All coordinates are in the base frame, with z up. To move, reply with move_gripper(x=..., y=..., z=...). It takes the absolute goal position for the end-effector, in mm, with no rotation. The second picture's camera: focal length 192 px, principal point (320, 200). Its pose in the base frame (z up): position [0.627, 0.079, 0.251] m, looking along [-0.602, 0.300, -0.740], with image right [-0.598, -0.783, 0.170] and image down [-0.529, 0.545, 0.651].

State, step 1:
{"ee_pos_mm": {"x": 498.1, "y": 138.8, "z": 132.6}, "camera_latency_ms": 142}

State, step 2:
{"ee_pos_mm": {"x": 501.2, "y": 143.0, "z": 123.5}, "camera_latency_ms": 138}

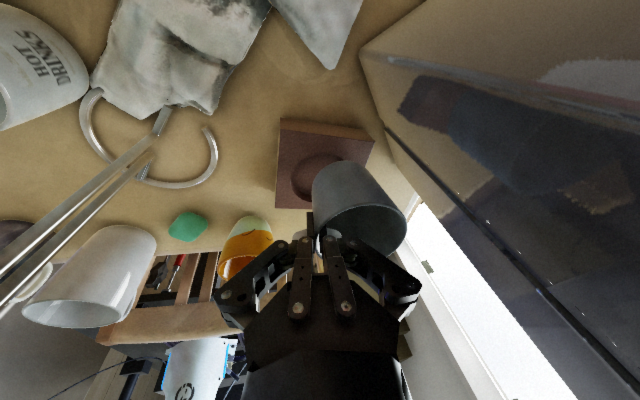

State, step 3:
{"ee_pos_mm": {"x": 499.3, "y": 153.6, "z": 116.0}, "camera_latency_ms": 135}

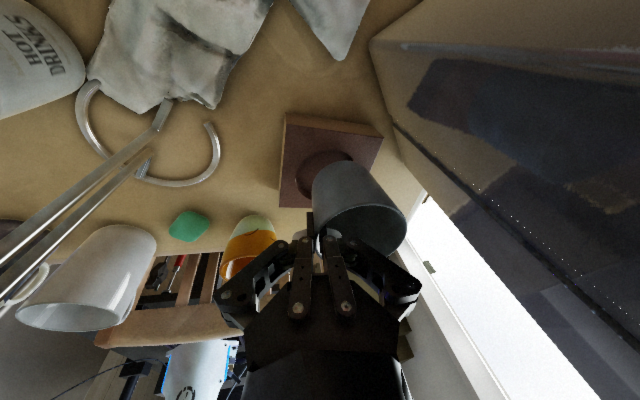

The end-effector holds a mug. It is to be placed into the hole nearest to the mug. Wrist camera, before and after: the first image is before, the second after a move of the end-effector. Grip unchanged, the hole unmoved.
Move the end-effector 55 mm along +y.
move_gripper(x=499.3, y=208.6, z=116.0)
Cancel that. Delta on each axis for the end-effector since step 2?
{"x": -1.9, "y": 10.6, "z": -7.5}
